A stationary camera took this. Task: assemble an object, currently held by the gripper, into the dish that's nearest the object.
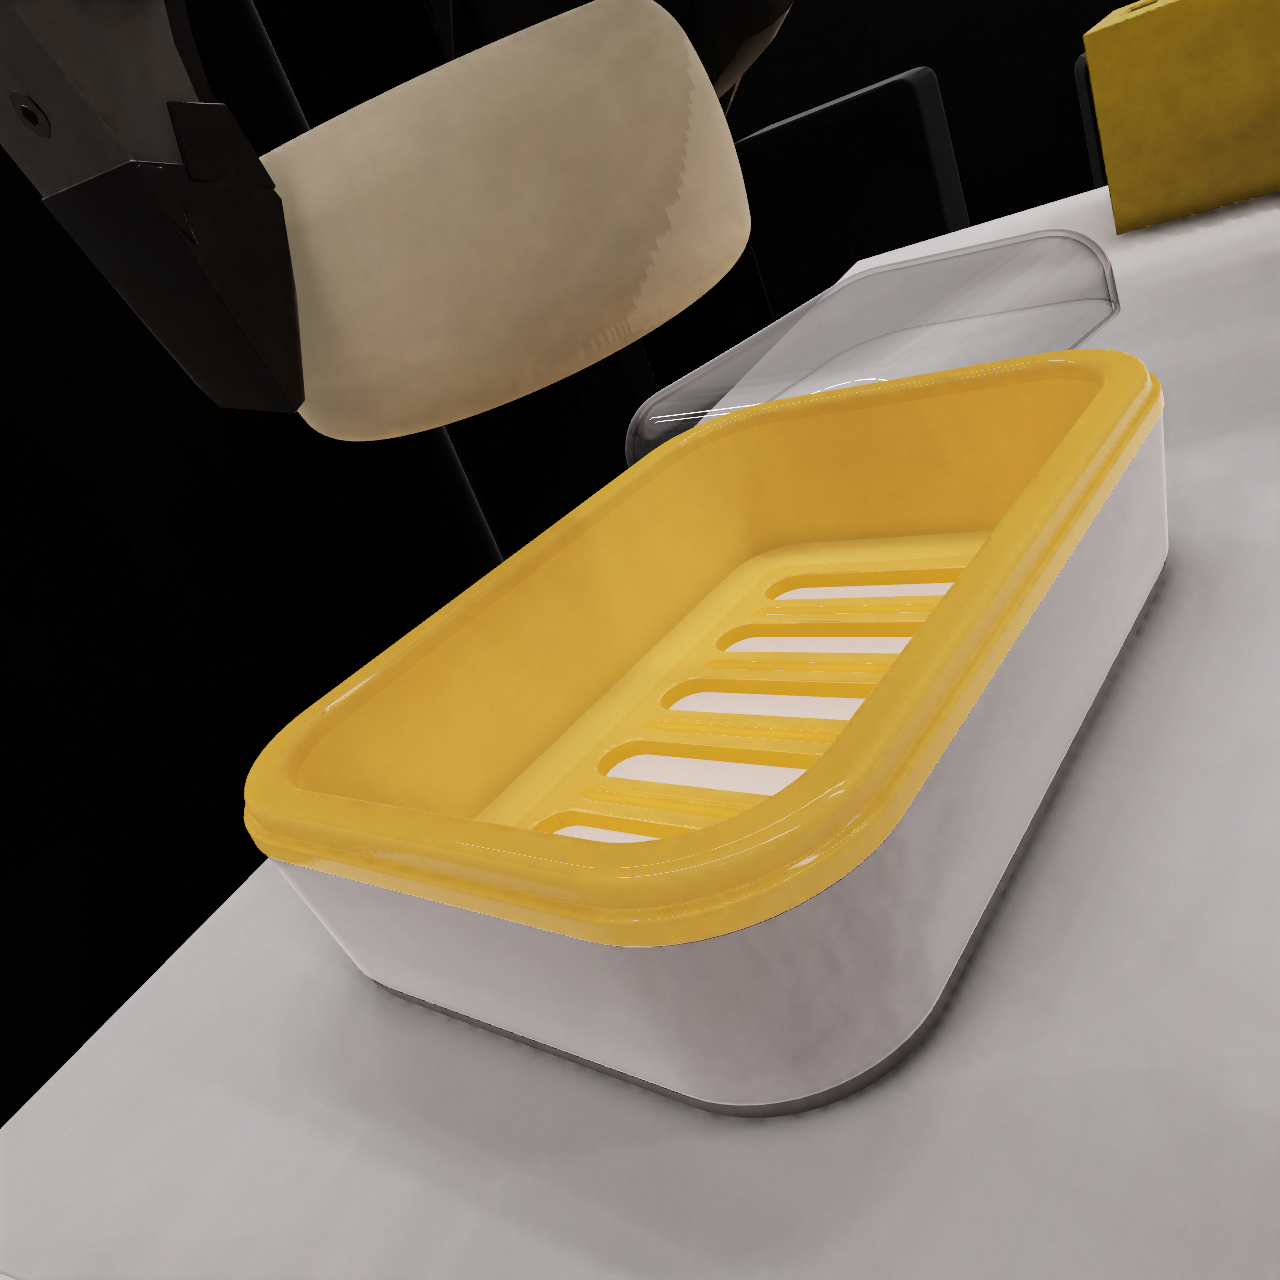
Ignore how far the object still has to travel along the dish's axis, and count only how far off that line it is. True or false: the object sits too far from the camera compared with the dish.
True
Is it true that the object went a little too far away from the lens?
Yes
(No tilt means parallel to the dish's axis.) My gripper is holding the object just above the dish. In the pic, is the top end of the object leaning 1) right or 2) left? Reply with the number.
2
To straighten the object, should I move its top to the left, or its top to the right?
Top to the right
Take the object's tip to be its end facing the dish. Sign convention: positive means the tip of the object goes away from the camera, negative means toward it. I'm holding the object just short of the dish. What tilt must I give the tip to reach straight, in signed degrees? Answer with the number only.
-5
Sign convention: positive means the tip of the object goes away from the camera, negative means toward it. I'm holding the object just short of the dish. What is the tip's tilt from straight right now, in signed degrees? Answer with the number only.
5
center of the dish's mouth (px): [716, 544]
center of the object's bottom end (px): [532, 333]
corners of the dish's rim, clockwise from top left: [232, 776], [707, 417], [1134, 343], [738, 863]
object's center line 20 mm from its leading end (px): [468, 189]
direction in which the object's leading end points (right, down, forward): [0.37, 0.80, 0.48]
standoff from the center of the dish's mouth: 3.5 cm
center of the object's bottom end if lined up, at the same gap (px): [629, 305]
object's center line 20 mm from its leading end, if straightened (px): [474, 186]
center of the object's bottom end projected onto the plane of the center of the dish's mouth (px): [621, 553]
